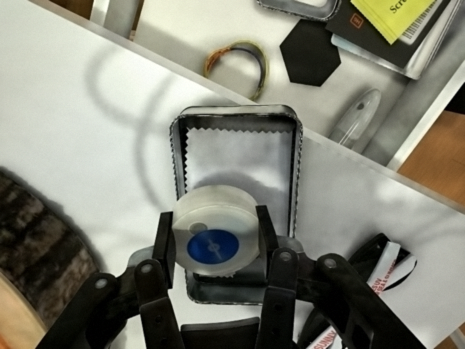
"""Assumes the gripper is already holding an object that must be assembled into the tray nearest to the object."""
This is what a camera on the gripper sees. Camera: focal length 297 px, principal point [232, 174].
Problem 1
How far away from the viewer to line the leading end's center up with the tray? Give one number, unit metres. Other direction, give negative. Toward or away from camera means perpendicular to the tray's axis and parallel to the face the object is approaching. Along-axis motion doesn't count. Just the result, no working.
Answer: 0.0100
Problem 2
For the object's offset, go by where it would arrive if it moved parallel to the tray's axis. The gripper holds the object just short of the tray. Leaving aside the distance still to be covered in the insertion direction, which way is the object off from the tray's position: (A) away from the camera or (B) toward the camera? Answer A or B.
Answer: B
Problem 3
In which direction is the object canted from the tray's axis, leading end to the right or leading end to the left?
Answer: left
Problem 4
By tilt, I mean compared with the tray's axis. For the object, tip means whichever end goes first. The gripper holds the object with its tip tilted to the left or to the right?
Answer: The tip is tilted to the left.
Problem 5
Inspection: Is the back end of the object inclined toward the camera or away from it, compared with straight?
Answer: The back end is inclined 8° away from the camera.
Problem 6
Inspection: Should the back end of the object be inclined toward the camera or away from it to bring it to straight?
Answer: The back end should be inclined 8° toward the camera.
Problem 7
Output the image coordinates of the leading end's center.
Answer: [215, 219]
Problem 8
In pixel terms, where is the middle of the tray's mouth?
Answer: [236, 224]
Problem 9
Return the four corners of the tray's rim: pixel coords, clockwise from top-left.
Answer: [169, 116], [302, 115], [288, 305], [189, 302]
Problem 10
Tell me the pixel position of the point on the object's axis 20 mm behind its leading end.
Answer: [217, 243]
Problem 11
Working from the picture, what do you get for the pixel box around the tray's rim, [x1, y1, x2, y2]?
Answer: [169, 115, 302, 305]
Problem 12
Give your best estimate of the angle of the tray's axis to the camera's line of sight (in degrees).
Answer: 34°
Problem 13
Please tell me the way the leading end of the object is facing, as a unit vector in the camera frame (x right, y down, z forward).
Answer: [-0.10, -0.55, 0.83]
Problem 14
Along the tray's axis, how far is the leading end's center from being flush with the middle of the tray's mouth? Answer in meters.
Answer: 0.0137 m
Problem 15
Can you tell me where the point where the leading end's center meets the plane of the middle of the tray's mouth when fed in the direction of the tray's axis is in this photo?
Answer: [217, 208]
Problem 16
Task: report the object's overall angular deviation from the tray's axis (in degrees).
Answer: 13°
